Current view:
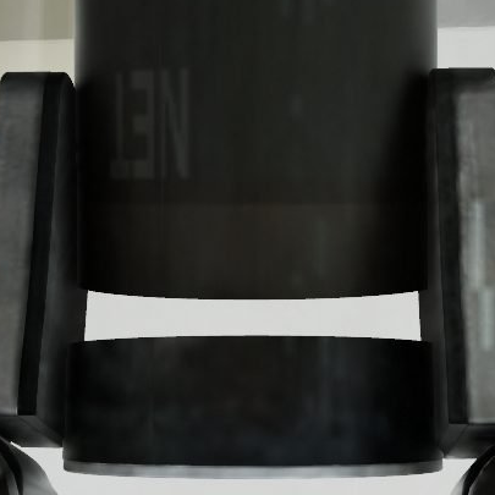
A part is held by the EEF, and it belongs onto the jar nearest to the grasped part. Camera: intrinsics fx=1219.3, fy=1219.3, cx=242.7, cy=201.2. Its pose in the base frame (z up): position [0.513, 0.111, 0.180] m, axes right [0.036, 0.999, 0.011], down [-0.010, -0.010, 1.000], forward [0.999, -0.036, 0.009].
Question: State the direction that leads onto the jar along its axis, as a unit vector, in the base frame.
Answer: [0.00, 0.00, -1.00]
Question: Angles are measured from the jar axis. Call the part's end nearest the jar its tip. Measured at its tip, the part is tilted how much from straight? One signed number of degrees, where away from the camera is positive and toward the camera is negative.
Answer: +10.3°
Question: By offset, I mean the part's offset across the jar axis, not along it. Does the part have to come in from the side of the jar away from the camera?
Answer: No
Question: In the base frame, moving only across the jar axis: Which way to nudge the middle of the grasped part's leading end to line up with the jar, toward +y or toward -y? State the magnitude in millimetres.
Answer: 0 mm
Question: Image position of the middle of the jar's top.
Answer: (256, 284)
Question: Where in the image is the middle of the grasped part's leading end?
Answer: (252, 346)
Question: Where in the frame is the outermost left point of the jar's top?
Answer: (75, 285)
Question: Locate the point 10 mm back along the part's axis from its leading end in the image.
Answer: (252, 440)
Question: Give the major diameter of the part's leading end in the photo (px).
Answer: 373
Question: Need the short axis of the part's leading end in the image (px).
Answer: 21
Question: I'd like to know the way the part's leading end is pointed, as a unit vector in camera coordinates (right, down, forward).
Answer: [0.00, -0.99, 0.17]
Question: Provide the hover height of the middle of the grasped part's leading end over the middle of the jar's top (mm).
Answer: 7
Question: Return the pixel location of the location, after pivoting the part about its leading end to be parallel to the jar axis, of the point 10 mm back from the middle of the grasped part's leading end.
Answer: (253, 438)
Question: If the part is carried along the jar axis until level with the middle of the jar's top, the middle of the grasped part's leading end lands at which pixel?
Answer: (251, 287)
